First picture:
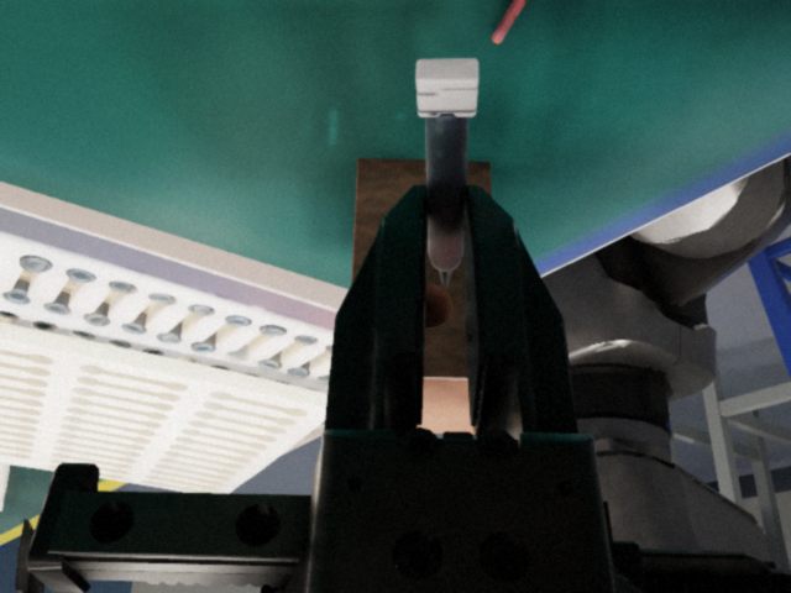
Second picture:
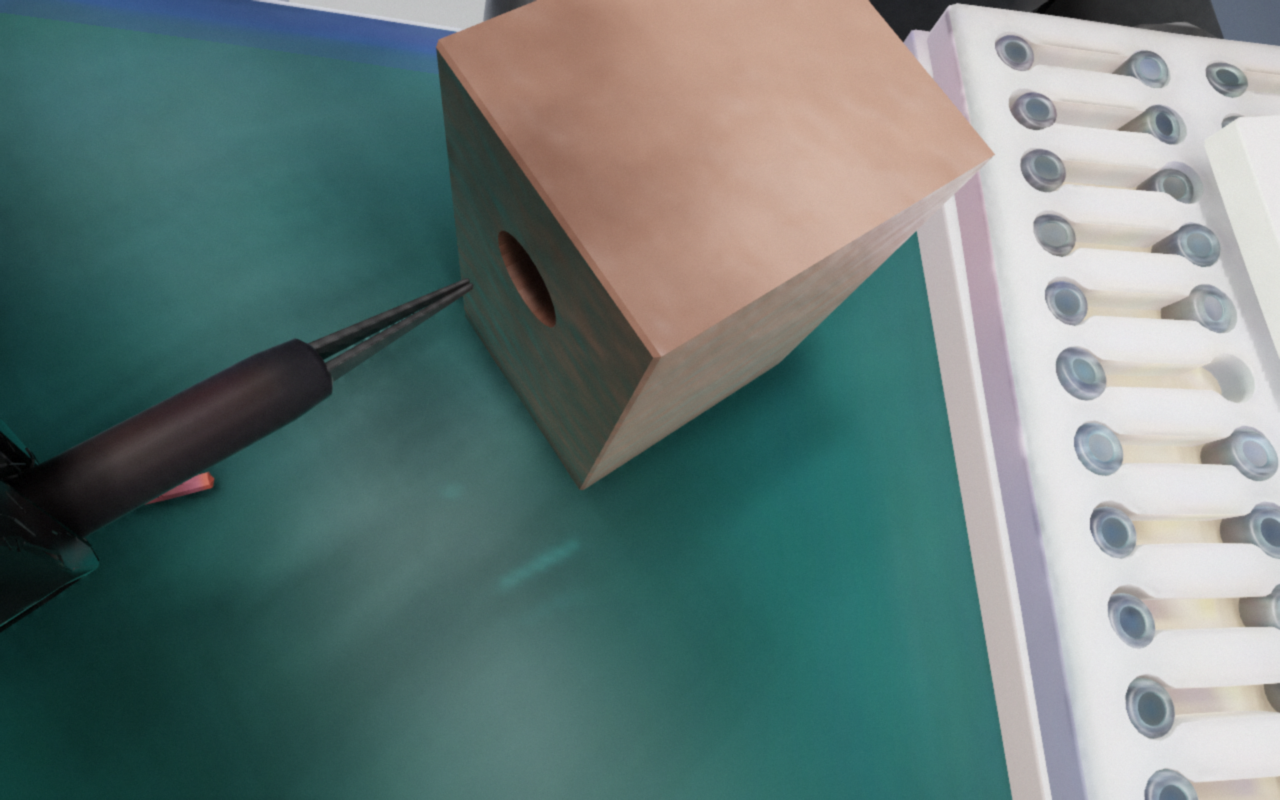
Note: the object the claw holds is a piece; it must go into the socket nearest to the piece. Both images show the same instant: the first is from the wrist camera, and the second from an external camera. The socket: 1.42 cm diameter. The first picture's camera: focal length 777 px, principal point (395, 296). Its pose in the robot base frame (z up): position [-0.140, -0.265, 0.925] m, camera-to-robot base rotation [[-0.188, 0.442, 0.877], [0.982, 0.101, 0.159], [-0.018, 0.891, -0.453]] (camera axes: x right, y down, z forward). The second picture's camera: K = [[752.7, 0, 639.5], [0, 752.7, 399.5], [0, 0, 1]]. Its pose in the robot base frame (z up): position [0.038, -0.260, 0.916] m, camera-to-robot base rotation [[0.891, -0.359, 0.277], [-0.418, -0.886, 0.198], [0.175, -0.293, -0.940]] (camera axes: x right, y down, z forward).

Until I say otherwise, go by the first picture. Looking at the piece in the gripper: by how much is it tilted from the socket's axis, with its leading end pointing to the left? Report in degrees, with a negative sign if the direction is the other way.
-3.2

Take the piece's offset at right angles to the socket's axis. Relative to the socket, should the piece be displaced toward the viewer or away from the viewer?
Toward the viewer

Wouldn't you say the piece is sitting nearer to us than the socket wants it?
No

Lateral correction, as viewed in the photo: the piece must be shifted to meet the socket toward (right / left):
Left

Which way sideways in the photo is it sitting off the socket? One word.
right

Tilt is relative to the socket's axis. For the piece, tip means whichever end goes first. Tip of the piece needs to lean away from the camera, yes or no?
No

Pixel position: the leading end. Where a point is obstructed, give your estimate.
(445, 286)

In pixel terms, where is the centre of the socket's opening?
(428, 305)

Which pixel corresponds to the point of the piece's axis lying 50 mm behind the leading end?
(446, 213)

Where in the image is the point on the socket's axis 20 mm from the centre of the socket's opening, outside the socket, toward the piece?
(432, 272)

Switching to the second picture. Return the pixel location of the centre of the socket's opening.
(526, 280)

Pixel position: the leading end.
(470, 282)

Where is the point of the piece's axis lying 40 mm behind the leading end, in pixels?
(172, 442)

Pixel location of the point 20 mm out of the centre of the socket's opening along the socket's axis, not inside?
(389, 352)

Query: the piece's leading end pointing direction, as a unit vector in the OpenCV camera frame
[0.73, -0.51, 0.45]

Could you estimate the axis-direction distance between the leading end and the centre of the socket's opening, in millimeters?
5.8 mm

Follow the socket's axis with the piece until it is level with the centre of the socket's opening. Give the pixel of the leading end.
(507, 263)

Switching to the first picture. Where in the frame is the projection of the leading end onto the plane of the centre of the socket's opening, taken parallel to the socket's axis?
(443, 296)

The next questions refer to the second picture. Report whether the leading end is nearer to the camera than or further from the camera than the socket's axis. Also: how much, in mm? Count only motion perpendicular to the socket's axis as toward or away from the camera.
Further, 4.6 mm

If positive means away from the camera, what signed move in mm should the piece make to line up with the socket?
-4.6 mm
